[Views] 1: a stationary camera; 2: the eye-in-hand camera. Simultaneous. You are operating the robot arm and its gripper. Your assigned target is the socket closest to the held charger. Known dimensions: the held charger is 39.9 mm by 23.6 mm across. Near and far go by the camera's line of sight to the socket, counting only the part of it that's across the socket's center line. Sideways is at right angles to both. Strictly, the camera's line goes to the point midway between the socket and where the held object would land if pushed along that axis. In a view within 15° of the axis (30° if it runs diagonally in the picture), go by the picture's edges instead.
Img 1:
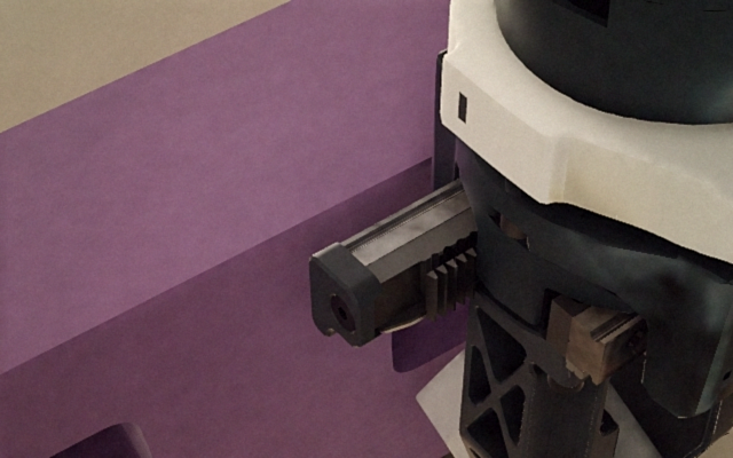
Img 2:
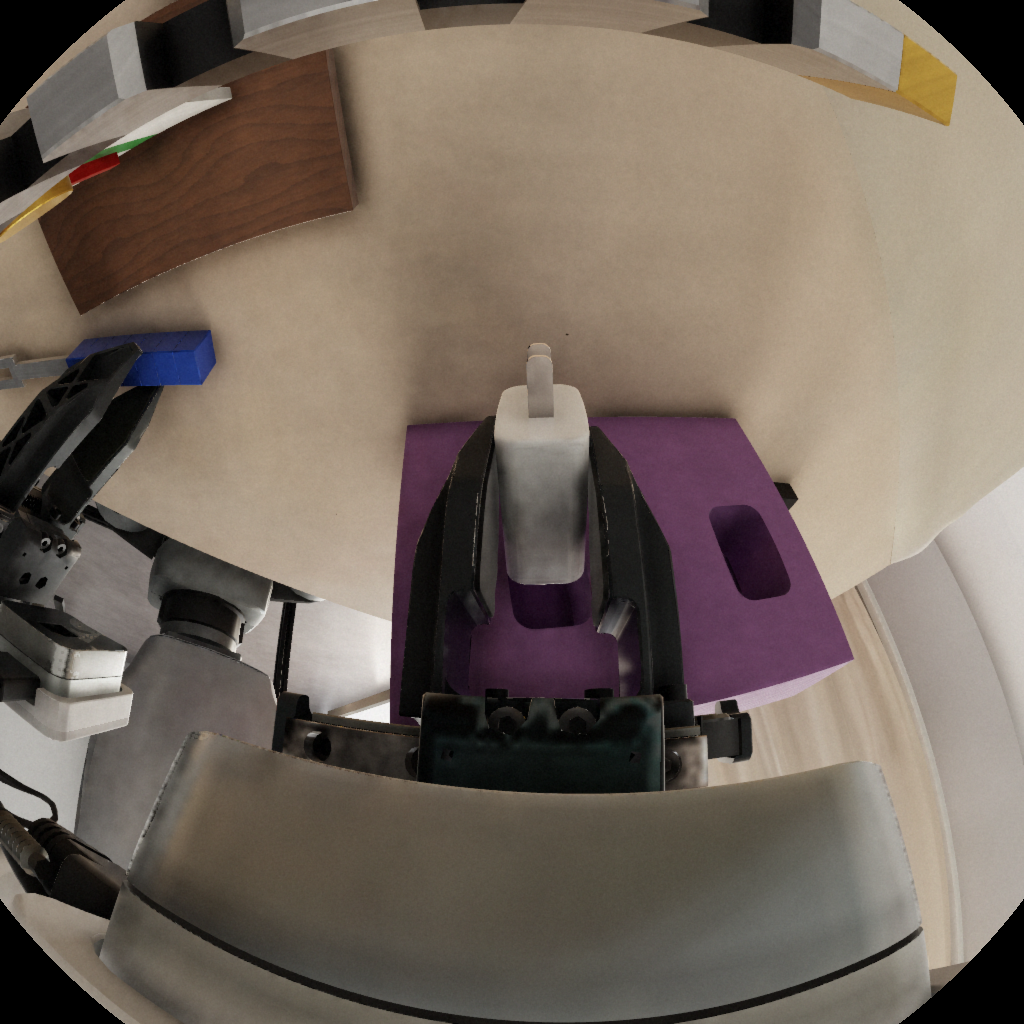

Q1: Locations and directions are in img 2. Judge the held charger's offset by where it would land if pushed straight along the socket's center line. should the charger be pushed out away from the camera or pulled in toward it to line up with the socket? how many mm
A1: pulled in toward the camera, 3 mm
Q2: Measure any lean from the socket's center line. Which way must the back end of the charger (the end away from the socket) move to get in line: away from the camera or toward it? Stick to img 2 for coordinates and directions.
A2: Toward it
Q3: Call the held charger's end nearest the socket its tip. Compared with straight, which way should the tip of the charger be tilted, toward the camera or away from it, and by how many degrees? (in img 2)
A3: Away from the camera, 16°
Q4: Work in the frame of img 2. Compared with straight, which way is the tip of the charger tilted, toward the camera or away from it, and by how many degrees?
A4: Toward the camera, 16°
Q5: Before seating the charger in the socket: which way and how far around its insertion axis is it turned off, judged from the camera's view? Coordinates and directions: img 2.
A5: clockwise 8°
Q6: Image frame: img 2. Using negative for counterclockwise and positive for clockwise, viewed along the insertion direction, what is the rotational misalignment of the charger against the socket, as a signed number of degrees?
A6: +8°
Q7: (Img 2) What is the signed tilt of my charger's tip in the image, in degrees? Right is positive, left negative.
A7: 8°
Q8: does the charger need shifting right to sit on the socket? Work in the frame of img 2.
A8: yes
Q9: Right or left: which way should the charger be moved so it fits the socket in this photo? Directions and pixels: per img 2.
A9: right
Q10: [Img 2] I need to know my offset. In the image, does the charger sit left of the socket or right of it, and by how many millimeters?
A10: Left of it, 2 mm
